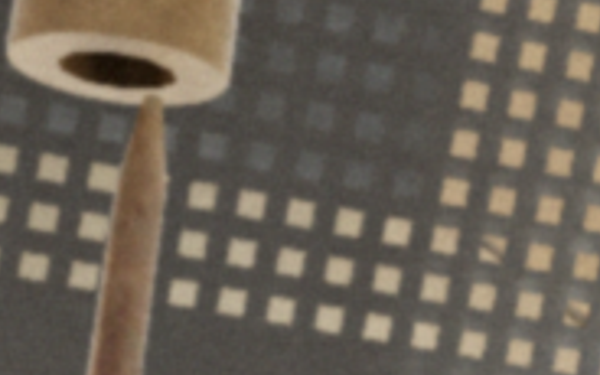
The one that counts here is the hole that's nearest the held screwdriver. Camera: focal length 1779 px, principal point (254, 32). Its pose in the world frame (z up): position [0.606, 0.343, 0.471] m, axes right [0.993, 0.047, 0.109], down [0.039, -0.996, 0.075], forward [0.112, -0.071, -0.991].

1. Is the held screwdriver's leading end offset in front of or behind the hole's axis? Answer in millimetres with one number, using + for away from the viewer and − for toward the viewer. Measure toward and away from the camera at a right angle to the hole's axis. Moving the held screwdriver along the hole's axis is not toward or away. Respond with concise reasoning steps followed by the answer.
Leading end at (153, 98), hole at (117, 71)
Gap along the axis ≈ 2.1 mm
Pushed straight in, it lands at (157, 74)
Its miss has a component of 2.7 px toward the viewer
Scale that way ≈ 3.5 px/mm
Offset = 2.7 / 3.5 = 0.8 mm
So: -0.8
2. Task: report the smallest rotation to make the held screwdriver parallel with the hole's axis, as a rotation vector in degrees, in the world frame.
[7, -1, 1]
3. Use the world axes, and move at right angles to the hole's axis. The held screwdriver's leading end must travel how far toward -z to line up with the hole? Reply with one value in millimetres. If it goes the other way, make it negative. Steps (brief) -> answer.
Move to the right ≈ -3.4 mm, along [0.99, -0.11, 0.06]
Move away from the viewer ≈ 0.8 mm, along [0.01, -0.38, -0.92]
z: -3.4 × 0.06 + 0.8 × -0.92 = -0.9 mm
So: +0.9
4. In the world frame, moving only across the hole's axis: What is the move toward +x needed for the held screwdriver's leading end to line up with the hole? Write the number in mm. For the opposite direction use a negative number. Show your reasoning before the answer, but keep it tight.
Move to the right ≈ -3.4 mm, along [0.99, -0.11, 0.06]
Move away from the viewer ≈ 0.8 mm, along [0.01, -0.38, -0.92]
x: -3.4 × 0.99 + 0.8 × 0.01 = -3.4 mm
So: -3.4
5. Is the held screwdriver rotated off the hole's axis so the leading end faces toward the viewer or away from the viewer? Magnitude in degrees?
away, 7°
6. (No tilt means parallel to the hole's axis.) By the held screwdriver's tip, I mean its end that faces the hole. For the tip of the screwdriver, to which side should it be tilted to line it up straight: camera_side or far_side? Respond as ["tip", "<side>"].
["tip", "camera_side"]
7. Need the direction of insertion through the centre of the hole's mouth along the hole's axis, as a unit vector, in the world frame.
[0.12, 0.92, -0.38]
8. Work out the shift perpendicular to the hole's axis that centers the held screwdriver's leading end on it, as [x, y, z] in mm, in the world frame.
[-3.3, 0.1, -0.9]
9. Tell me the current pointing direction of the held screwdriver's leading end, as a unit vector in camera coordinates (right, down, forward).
[0.11, -0.89, 0.44]
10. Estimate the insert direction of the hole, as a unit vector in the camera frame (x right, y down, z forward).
[0.12, -0.94, 0.33]
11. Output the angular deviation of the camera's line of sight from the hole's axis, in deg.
73°
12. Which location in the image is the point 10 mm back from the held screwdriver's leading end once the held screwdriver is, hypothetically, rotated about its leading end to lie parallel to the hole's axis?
(136, 213)
